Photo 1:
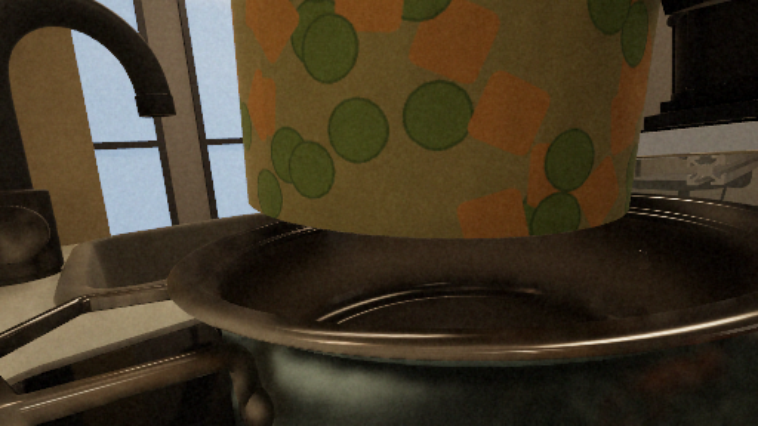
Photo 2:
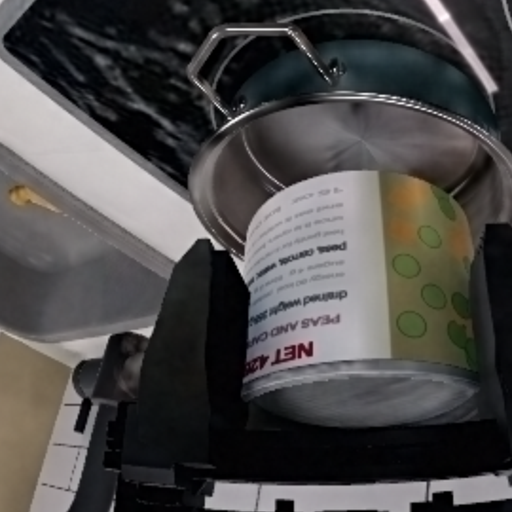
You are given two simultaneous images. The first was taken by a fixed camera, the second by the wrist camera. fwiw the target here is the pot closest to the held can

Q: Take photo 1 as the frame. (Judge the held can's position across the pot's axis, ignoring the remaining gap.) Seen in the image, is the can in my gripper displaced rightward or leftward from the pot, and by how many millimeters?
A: Leftward, 4.6 mm

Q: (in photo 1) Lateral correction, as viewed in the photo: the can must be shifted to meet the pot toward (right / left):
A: Right

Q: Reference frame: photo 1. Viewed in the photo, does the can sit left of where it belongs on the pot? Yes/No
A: Yes

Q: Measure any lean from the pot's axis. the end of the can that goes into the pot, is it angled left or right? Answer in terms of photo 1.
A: left

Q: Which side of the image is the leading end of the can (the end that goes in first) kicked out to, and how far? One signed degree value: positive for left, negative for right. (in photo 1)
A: 6°

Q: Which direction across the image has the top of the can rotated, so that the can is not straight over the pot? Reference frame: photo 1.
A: Right

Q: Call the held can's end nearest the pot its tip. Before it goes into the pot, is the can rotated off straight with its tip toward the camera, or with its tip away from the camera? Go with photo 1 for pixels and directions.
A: It's rotated with its tip away from the camera.

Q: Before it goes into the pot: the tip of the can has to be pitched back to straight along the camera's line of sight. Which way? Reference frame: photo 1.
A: Toward the lens

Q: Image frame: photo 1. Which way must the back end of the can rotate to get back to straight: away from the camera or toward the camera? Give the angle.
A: Away from the camera, 5°

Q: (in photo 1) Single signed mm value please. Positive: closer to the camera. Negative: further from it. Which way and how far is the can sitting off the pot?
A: 2.2
